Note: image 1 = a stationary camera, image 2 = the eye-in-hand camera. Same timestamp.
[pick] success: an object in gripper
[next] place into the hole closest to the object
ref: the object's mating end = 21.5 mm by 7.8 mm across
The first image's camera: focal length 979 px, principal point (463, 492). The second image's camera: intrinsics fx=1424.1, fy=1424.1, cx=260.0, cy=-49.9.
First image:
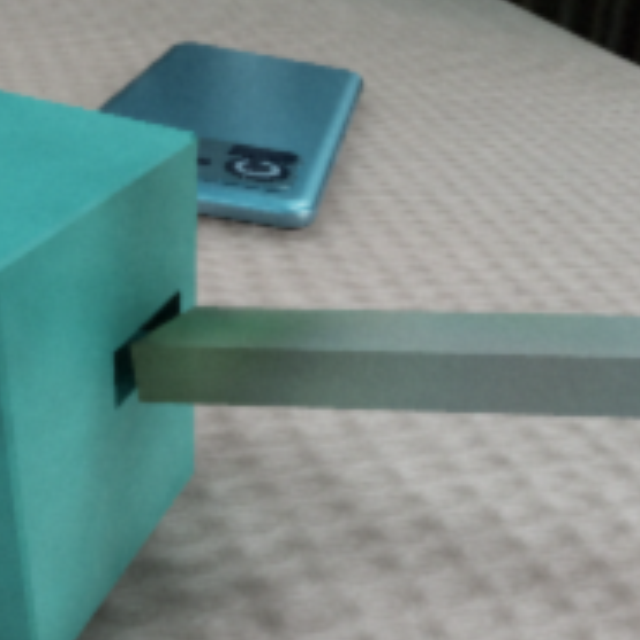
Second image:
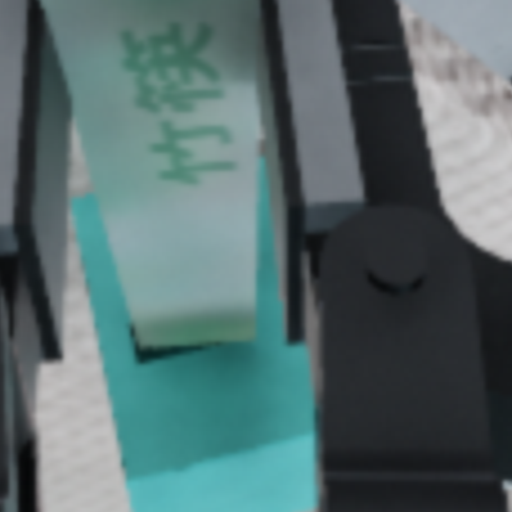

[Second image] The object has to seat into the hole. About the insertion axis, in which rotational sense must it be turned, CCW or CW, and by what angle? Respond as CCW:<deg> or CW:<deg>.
CCW:10
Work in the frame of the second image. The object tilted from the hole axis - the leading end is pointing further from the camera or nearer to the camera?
further
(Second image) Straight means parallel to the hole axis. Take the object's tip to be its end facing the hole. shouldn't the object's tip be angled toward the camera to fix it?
yes
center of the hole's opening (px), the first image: (149, 346)
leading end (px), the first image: (167, 351)
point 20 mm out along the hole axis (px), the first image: (287, 377)
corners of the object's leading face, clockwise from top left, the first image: (130, 345), (192, 305), (198, 356), (139, 402)
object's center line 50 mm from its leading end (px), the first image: (526, 360)
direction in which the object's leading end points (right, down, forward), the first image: [-0.99, -0.04, 0.11]
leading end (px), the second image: (196, 323)
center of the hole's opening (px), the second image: (190, 329)
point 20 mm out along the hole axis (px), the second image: (186, 281)
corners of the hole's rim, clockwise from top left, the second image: (128, 322), (242, 295), (253, 336), (137, 365)
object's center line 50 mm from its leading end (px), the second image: (186, 248)
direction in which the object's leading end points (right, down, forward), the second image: [-0.01, 0.46, 0.89]
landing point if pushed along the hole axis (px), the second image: (196, 330)
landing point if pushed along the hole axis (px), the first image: (146, 346)
